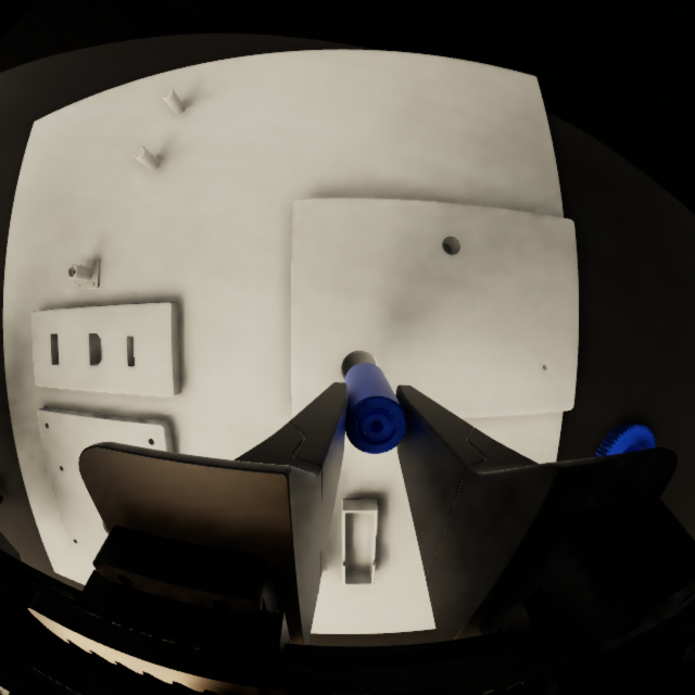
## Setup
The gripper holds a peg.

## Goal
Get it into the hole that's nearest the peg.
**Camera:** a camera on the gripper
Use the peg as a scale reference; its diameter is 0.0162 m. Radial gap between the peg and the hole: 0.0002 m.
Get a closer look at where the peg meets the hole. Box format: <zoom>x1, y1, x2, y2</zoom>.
<zoom>300, 330, 420, 450</zoom>
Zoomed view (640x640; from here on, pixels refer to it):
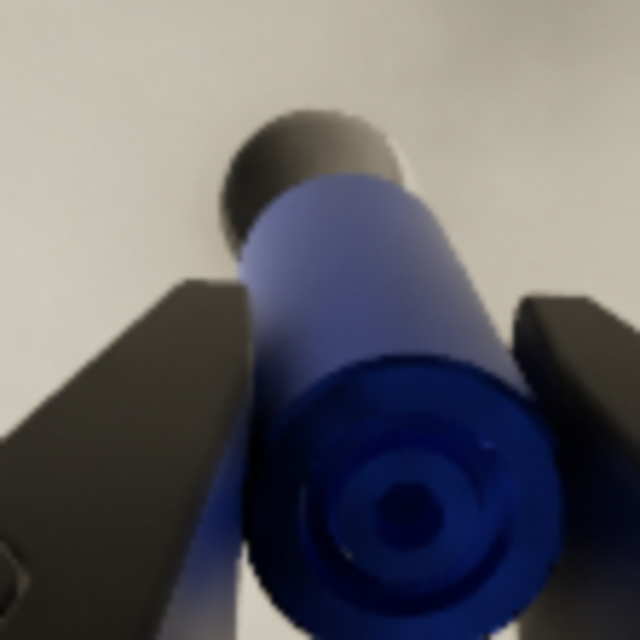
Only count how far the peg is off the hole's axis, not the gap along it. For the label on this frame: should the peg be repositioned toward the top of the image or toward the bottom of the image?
Top
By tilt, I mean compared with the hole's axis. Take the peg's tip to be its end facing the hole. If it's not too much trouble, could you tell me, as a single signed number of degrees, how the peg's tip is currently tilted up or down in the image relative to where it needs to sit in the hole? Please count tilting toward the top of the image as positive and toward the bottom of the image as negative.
+4°
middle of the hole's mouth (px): (319, 207)
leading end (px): (346, 280)
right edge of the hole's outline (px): (416, 206)
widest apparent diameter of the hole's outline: 196 px
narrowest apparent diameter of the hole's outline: 192 px
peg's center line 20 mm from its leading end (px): (366, 355)
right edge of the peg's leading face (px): (455, 279)
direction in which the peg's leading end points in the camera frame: [-0.01, -0.14, 0.99]
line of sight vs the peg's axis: 14°
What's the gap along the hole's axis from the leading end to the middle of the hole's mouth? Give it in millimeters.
Can't tell exactly from nearly end-on: probably 10 to 27 mm. A side view would settle it.
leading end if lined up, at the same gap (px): (332, 248)
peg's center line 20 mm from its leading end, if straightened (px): (364, 333)
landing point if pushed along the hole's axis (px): (331, 234)
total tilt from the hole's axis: 4°
